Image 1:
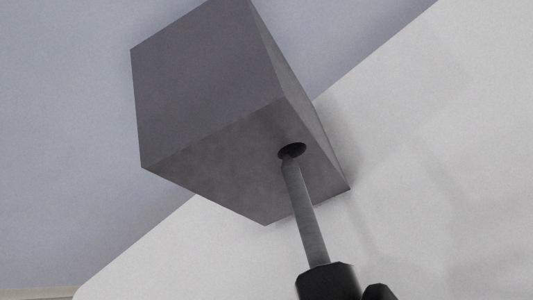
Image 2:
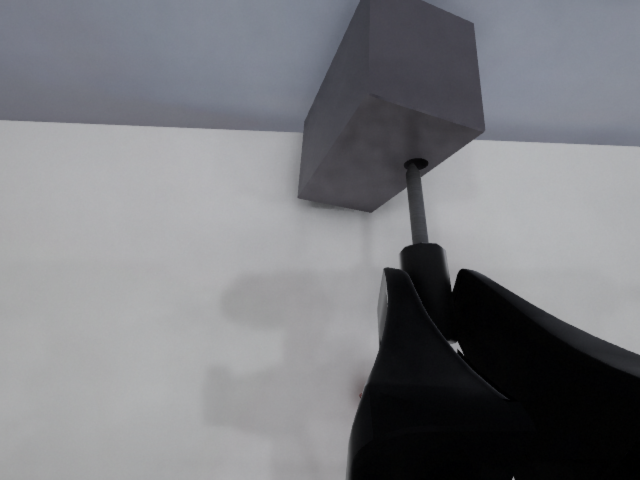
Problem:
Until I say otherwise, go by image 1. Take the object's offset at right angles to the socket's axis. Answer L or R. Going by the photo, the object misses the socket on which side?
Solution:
L
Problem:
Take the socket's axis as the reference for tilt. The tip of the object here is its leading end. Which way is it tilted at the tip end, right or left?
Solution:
right
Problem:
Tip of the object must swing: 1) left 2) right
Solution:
1
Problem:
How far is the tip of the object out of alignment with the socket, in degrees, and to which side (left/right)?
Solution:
2 degrees, right
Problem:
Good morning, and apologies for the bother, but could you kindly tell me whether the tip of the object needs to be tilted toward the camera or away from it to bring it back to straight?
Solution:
Toward
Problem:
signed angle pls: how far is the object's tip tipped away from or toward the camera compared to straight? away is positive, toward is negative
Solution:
+7°
